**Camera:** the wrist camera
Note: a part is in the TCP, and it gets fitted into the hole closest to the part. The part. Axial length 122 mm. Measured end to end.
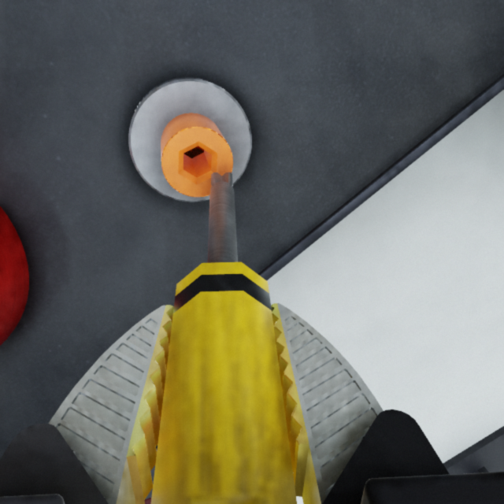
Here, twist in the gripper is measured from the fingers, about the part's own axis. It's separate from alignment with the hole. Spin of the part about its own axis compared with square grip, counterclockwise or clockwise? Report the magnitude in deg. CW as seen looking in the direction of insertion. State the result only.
counterclockwise, 1 degree

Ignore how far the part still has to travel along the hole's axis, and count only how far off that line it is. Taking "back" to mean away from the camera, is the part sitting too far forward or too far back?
too far back

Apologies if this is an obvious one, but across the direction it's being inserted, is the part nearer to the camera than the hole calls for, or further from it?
further

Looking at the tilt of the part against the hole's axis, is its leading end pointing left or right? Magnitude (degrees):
right, 11 degrees

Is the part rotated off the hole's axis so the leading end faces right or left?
right

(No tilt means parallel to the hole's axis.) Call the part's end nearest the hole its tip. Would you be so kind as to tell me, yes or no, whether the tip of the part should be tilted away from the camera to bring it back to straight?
Yes

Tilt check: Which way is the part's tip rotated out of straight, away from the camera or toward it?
The tip is rotated 8° toward the camera.

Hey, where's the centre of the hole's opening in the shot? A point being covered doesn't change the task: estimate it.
(197, 163)

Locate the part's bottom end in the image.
(221, 179)

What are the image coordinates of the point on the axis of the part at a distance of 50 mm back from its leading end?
(222, 260)

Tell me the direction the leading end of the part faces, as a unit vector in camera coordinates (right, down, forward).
[-0.06, -0.62, 0.78]

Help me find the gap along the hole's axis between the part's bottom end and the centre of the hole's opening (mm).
4.2 mm

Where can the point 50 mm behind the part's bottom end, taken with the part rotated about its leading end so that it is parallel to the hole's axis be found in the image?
(244, 231)

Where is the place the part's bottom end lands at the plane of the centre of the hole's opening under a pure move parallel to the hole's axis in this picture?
(220, 175)
